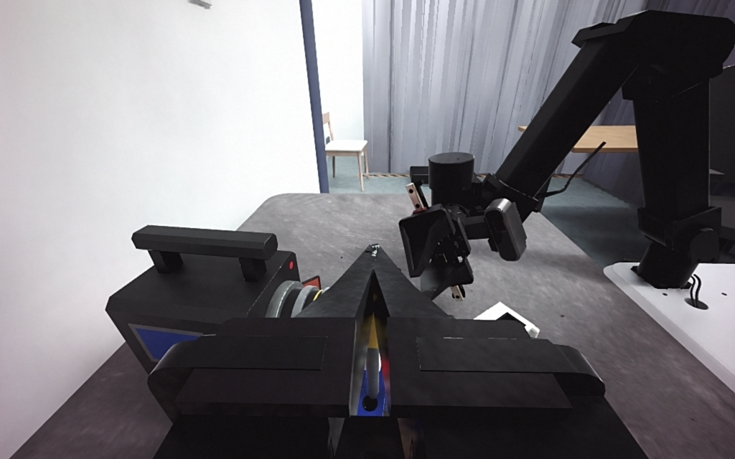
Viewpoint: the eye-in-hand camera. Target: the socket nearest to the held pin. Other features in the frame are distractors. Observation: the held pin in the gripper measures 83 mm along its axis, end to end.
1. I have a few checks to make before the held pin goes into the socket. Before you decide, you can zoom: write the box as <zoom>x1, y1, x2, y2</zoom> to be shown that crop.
<zoom>310, 340, 410, 440</zoom>
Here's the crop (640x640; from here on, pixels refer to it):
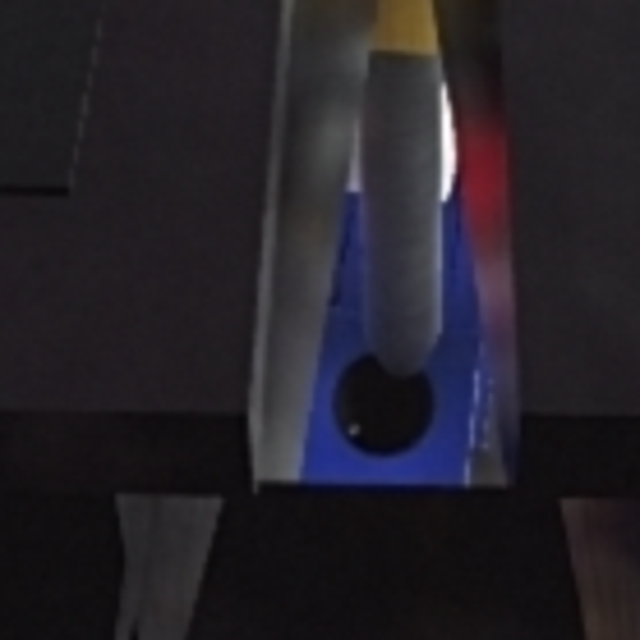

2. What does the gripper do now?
Shift the held pin 1.8 mm to the left and 3.6 mm nearer to the camera. Then push it straight in.
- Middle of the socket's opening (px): (383, 403)
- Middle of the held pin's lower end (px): (402, 355)
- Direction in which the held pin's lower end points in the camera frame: [0.01, 0.88, 0.48]
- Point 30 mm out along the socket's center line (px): (378, 198)
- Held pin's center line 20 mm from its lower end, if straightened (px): (400, 223)
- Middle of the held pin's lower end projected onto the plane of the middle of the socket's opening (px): (402, 362)
